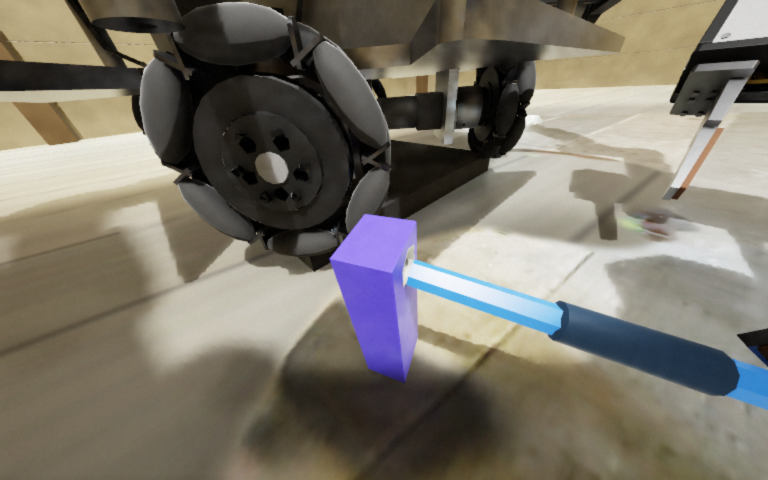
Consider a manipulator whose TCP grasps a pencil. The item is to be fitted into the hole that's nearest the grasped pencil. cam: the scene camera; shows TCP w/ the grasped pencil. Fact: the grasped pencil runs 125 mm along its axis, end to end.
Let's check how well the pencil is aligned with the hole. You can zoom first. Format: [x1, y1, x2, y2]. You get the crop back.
[360, 210, 520, 370]
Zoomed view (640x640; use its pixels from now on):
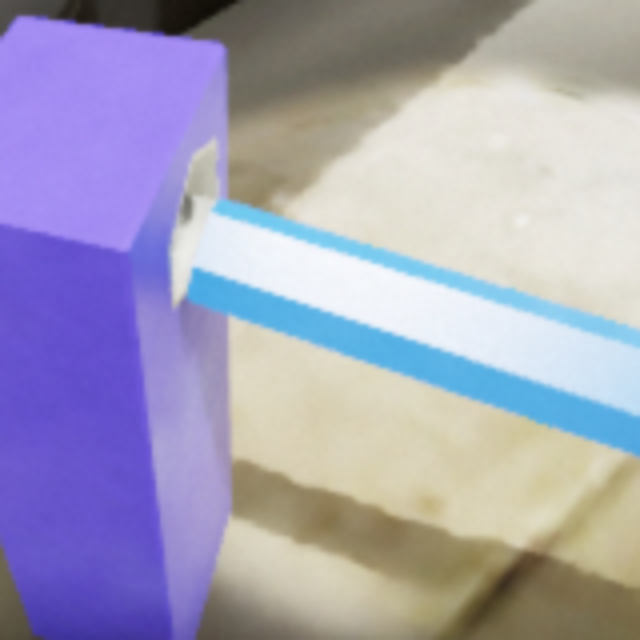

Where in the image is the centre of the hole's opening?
[195, 221]

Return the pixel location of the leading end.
[203, 248]

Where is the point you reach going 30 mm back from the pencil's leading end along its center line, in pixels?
[571, 369]

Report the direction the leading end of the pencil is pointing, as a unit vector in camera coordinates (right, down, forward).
[-0.93, -0.28, 0.25]

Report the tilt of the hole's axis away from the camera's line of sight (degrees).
77°

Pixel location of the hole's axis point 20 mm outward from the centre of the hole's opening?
[434, 270]

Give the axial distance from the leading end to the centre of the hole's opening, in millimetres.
1 mm

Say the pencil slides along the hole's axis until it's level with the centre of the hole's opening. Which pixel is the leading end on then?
[187, 244]

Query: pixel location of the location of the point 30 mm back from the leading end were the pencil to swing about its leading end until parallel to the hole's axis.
[590, 332]

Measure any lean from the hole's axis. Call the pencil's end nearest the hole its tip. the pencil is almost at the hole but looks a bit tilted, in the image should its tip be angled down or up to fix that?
its tip should be angled down.

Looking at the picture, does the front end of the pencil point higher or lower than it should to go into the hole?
higher

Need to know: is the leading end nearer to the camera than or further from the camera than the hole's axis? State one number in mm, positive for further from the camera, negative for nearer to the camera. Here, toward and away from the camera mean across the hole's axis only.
-1

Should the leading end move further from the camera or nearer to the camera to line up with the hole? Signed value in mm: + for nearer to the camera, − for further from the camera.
-1

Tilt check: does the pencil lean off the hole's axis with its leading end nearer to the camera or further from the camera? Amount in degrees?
nearer, 6°

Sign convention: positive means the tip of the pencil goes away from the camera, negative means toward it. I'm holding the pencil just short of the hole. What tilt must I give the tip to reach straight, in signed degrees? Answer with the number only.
6
